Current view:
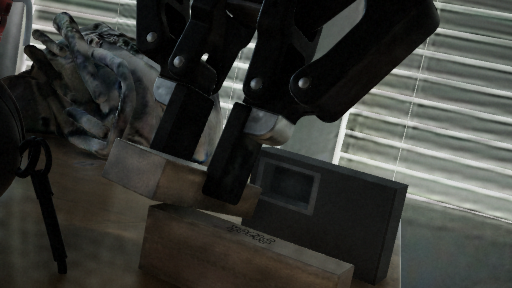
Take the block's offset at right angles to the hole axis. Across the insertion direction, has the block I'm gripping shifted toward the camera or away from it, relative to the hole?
It has shifted away from the camera.

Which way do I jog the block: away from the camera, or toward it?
toward

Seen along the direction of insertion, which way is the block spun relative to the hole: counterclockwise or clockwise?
It's spun clockwise.

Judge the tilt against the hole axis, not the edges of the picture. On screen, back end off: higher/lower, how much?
Higher, 12°

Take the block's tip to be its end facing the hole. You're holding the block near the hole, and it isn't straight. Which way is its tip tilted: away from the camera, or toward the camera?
away
